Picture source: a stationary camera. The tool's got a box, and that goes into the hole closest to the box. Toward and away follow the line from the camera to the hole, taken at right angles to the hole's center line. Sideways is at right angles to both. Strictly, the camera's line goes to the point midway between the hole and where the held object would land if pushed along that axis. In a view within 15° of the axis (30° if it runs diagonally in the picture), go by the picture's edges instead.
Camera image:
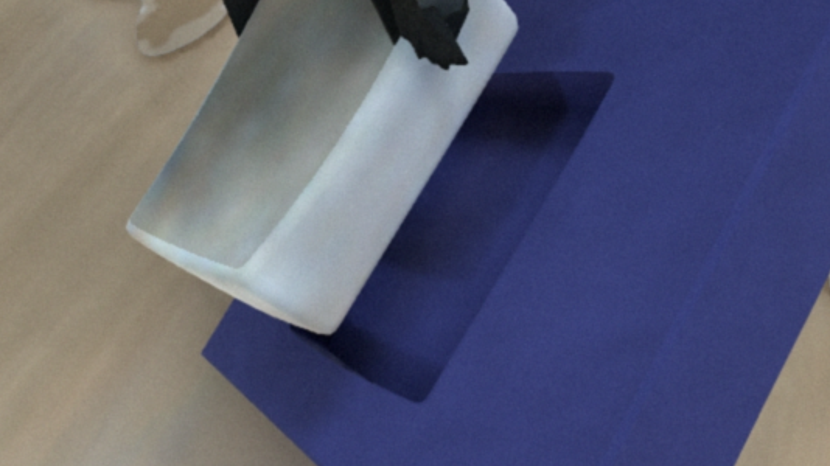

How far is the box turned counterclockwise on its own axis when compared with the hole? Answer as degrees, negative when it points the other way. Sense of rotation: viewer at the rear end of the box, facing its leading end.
1
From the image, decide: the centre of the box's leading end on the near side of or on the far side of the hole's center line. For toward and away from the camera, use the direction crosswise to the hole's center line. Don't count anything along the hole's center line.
far side
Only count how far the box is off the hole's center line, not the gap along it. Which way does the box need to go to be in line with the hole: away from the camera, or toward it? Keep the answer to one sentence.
It needs to go toward the camera.
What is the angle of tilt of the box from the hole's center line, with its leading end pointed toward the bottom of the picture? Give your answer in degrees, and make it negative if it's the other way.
1
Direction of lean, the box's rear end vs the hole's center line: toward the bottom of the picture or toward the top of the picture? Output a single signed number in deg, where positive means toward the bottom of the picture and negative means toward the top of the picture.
-1
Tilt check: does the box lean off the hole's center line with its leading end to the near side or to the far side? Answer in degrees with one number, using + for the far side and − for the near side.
1
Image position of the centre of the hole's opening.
(431, 215)
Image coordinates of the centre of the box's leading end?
(354, 167)
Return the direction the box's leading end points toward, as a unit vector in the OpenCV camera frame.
[0.66, 0.48, 0.58]
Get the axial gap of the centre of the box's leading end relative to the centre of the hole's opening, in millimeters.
15.1 mm
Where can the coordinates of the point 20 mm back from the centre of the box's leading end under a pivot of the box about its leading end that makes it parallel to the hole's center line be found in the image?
(269, 104)
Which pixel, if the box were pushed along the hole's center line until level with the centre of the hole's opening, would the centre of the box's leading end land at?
(410, 208)
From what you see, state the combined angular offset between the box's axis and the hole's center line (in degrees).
1°
